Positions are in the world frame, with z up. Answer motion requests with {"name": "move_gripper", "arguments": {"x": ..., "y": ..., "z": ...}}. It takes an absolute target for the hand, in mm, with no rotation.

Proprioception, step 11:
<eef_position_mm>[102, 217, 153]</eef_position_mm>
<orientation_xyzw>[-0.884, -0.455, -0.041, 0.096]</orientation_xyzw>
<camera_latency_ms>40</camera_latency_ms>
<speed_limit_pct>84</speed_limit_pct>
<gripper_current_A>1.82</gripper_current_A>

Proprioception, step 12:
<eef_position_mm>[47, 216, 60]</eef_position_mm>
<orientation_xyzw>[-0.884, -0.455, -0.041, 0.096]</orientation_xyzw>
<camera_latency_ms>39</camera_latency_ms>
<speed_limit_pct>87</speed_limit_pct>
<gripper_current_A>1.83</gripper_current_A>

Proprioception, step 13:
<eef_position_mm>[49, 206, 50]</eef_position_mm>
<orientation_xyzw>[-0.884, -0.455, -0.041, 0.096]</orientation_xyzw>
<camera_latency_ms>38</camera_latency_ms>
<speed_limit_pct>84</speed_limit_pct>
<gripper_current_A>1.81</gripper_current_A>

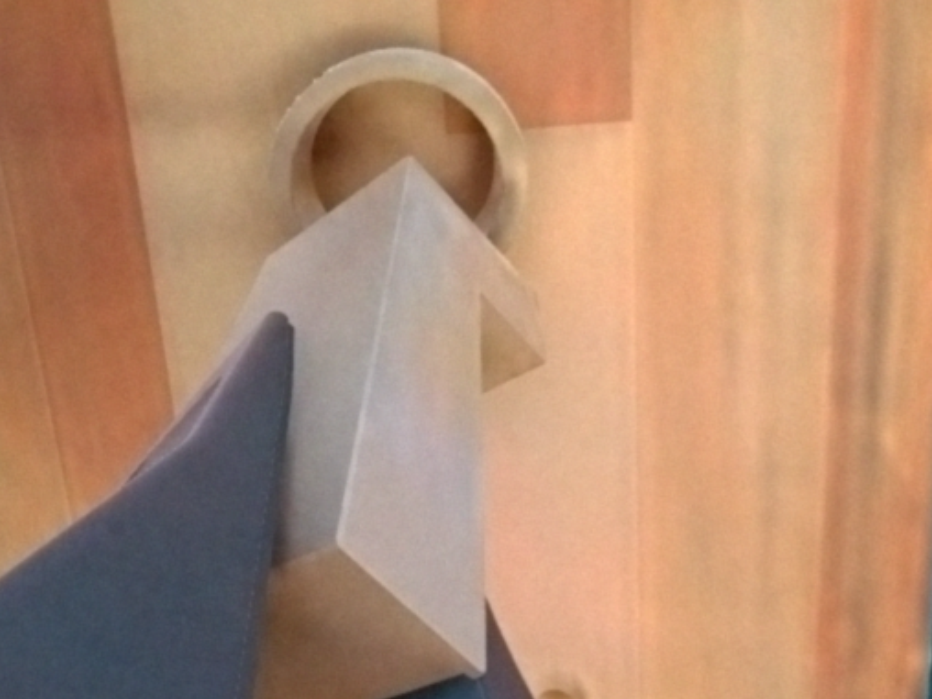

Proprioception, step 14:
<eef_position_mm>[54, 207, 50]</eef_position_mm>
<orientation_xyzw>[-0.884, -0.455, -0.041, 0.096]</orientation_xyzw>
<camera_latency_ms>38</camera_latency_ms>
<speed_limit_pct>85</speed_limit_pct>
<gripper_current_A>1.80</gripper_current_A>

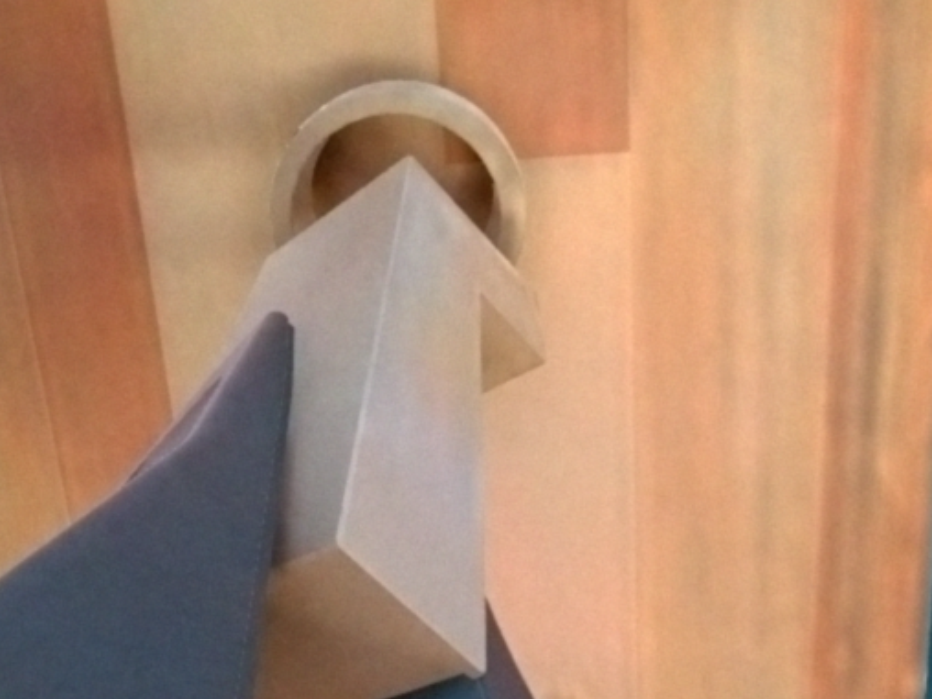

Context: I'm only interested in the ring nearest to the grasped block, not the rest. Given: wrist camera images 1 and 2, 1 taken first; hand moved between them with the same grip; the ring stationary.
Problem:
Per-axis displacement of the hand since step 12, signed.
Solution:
[7, -9, -10]
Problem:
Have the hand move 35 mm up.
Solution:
{"name": "move_gripper", "arguments": {"x": 54, "y": 207, "z": 85}}
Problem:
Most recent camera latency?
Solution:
38 ms
